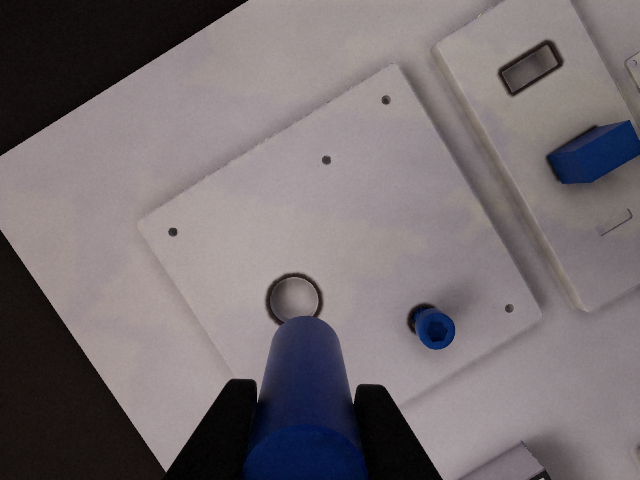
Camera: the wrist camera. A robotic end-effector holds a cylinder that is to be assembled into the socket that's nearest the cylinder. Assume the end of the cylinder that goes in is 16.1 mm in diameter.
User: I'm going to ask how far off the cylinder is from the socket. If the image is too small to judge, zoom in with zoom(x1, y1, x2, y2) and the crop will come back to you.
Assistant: zoom(80, 90, 470, 480)
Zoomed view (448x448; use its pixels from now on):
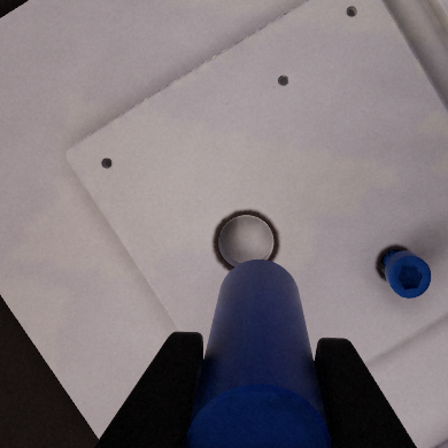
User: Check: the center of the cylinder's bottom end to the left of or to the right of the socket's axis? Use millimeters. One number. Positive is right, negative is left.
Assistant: +4
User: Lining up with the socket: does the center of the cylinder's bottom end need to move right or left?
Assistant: Left
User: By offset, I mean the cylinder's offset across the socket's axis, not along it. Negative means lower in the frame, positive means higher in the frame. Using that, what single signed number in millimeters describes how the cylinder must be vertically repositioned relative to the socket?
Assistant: -5 mm
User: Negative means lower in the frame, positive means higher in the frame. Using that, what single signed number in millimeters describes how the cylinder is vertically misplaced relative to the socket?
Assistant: +5 mm
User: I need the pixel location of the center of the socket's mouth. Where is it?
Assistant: (246, 242)
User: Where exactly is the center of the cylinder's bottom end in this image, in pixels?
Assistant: (259, 298)
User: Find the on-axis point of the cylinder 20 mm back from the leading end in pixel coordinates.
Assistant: (259, 342)
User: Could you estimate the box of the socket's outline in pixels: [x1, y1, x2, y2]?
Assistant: [218, 215, 273, 270]
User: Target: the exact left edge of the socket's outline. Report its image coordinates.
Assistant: (217, 243)
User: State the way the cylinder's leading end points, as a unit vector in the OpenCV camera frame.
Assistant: [-0.03, -0.11, 0.99]
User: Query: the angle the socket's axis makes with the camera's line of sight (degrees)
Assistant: 12
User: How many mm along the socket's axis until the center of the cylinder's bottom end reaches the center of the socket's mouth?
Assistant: Unclear when looking along the axis: about 63 to 82 mm. A side view would help.
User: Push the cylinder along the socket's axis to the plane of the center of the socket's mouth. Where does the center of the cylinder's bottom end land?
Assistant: (259, 228)
